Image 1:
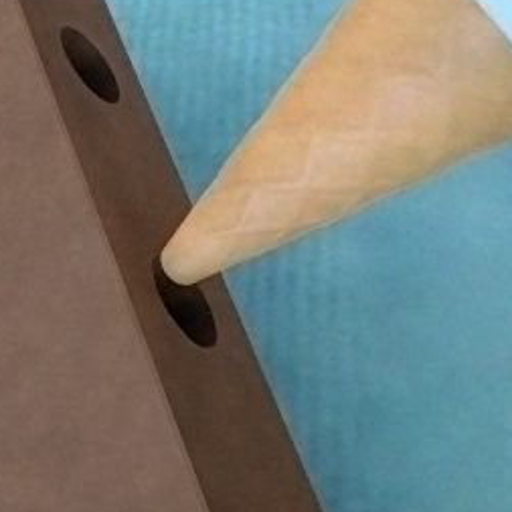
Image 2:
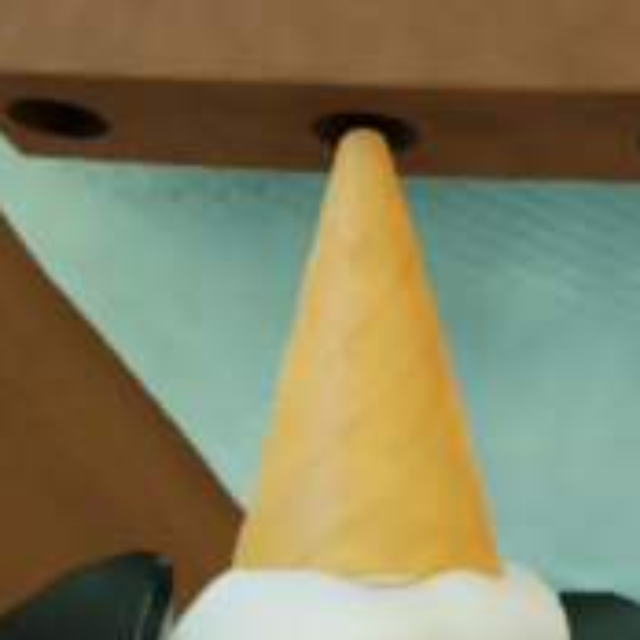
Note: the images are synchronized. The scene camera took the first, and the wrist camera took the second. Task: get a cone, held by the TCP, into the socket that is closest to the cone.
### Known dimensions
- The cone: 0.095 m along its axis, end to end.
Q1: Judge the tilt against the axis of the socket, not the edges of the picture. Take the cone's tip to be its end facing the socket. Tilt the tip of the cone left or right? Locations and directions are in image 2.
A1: Right

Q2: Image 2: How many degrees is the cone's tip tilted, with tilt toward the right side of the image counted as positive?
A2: -5.7°

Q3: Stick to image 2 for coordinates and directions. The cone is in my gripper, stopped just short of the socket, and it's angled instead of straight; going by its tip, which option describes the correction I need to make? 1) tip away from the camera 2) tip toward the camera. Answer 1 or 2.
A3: 2

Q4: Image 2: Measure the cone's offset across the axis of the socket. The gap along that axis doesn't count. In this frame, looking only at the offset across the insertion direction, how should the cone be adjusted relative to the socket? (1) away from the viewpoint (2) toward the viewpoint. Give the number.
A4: 1
